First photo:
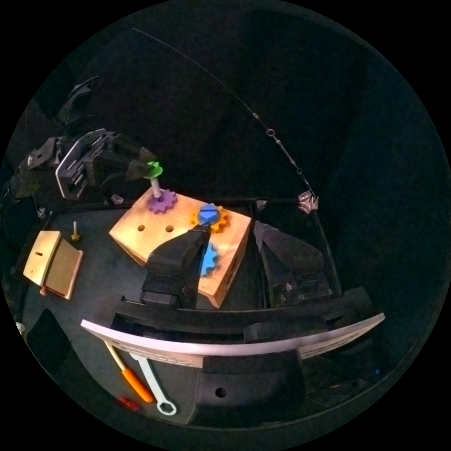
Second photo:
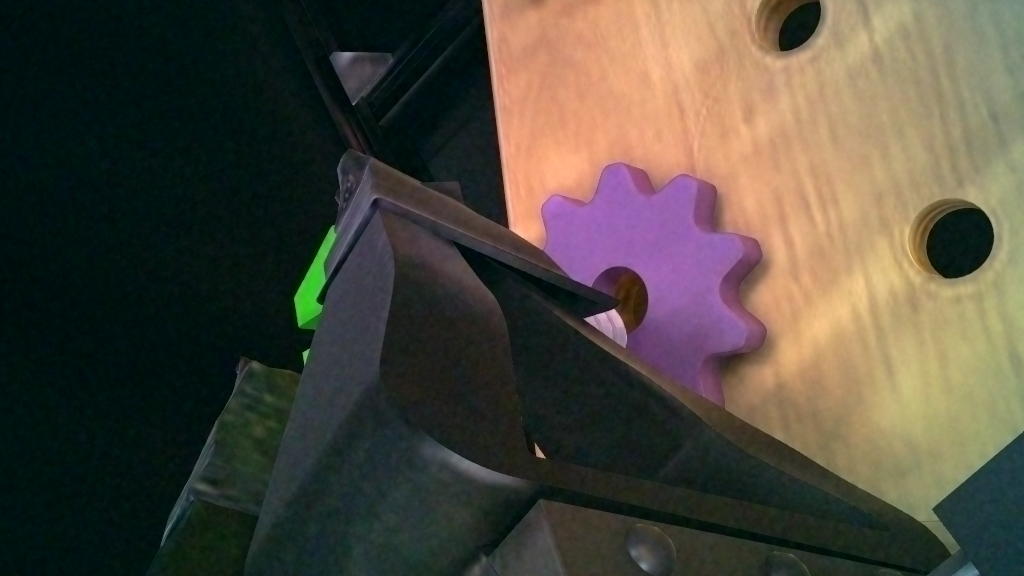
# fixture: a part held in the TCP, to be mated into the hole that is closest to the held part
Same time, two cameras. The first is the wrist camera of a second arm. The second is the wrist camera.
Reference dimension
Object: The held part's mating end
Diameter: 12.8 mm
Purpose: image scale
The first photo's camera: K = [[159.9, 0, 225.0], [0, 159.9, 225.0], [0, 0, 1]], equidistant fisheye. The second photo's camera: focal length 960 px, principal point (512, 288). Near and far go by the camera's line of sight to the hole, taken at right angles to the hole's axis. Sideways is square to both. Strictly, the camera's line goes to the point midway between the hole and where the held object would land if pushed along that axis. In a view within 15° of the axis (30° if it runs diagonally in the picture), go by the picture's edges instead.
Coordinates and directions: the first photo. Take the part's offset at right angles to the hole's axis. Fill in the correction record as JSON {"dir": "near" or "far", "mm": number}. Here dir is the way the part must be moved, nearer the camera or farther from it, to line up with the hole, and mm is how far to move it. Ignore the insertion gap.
{"dir": "near", "mm": 5.5}

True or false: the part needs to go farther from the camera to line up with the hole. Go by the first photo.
False

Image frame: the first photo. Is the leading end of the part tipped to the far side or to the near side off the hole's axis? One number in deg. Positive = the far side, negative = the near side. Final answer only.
-1.4

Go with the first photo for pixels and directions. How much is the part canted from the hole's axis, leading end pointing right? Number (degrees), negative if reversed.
-6.1

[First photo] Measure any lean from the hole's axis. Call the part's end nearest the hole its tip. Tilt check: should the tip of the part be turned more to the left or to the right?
right

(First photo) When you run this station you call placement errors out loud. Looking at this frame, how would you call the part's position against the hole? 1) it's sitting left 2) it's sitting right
1
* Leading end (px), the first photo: (157, 196)
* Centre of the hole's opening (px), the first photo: (161, 199)
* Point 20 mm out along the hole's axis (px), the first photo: (157, 190)
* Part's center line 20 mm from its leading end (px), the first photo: (155, 186)
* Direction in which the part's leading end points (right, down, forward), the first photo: [-0.07, 0.66, 0.75]
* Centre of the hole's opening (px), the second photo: (617, 301)
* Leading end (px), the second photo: (607, 334)
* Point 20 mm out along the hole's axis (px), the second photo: (557, 295)
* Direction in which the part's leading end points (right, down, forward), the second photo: [0.69, 0.08, 0.72]
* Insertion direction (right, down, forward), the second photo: [0.61, 0.06, 0.79]
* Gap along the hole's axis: 5.2 mm
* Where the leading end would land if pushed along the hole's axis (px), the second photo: (622, 335)
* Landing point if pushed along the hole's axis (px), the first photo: (158, 198)

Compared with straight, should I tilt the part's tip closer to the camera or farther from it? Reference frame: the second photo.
Farther from the camera.

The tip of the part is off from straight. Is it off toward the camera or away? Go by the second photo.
toward

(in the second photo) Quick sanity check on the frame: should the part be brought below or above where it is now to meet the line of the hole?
Above
